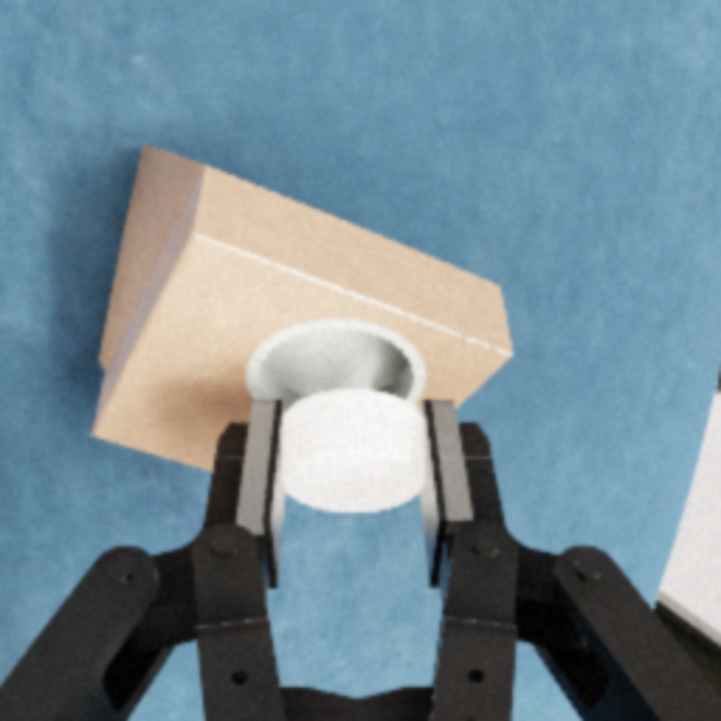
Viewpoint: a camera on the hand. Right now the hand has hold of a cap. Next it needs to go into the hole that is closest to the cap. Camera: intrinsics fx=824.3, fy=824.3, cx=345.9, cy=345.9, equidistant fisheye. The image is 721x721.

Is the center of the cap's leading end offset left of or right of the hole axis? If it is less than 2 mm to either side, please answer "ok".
right
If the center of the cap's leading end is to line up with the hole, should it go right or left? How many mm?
left, 4 mm
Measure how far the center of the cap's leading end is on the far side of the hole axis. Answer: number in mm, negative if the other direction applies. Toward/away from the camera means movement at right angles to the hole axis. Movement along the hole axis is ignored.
-3
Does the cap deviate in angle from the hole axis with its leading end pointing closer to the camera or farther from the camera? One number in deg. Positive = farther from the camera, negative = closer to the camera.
-7
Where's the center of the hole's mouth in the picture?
[336, 381]
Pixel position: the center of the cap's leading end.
[353, 426]
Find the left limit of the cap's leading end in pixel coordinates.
[281, 425]
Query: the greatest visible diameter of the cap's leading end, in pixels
142 px
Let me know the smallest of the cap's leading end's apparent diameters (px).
69 px
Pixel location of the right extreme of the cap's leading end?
[424, 426]
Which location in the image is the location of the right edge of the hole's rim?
[413, 380]
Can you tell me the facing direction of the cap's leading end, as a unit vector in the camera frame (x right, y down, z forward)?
[0.01, -0.82, 0.57]
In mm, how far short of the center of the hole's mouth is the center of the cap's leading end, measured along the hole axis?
16 mm
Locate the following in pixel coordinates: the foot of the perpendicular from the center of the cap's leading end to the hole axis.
[336, 435]
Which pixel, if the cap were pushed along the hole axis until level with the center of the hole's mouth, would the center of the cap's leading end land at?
[352, 371]
